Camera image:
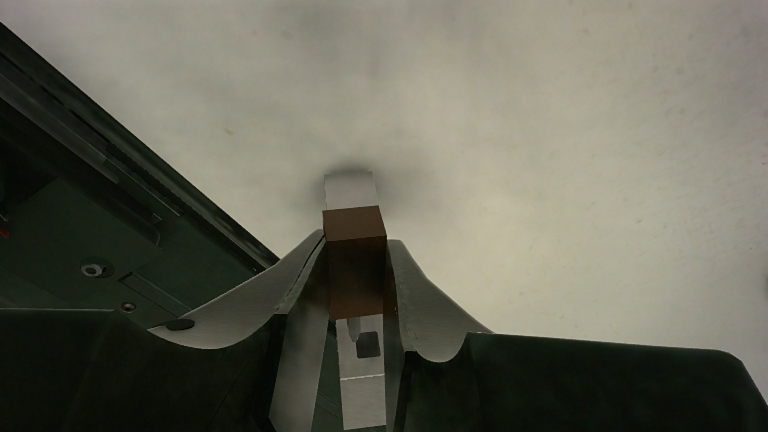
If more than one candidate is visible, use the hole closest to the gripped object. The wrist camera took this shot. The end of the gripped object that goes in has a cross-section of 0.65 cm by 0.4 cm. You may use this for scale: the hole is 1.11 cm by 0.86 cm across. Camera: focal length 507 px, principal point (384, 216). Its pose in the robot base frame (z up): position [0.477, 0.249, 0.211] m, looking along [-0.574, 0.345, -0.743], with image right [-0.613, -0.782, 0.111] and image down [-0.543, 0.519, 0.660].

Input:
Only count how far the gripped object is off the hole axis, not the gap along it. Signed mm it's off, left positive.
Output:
4.9 mm

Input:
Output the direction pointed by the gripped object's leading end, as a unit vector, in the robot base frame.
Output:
[-0.77, 0.64, 0.00]

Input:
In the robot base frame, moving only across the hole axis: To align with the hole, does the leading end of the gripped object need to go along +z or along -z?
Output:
-z

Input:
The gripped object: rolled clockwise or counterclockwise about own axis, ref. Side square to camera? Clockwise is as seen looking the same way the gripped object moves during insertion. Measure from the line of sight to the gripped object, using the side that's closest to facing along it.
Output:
counterclockwise

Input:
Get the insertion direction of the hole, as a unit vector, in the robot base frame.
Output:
[-0.78, 0.63, 0.00]

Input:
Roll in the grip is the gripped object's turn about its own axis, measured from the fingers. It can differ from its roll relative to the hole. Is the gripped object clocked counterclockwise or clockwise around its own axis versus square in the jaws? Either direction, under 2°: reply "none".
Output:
counterclockwise

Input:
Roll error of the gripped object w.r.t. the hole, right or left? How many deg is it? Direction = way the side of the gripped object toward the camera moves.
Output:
3° right

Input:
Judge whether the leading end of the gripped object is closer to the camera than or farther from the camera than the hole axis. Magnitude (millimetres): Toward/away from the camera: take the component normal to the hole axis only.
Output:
4.9 mm closer

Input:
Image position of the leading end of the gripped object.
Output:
(353, 338)

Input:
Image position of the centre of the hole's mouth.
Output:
(367, 344)

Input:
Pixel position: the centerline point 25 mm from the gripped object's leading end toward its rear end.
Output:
(353, 291)

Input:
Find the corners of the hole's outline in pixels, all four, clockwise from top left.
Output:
(354, 333), (377, 331), (381, 356), (357, 358)

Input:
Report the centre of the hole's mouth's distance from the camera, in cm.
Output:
19.4 cm

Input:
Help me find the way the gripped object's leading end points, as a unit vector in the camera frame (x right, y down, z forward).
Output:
[-0.03, 0.75, 0.66]

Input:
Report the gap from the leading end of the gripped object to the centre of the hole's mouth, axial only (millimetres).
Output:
11.4

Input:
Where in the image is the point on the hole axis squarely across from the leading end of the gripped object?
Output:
(367, 326)

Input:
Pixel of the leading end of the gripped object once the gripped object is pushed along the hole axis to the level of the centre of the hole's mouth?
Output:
(354, 356)

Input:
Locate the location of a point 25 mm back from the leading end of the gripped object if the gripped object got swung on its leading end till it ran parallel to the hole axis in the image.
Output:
(351, 291)
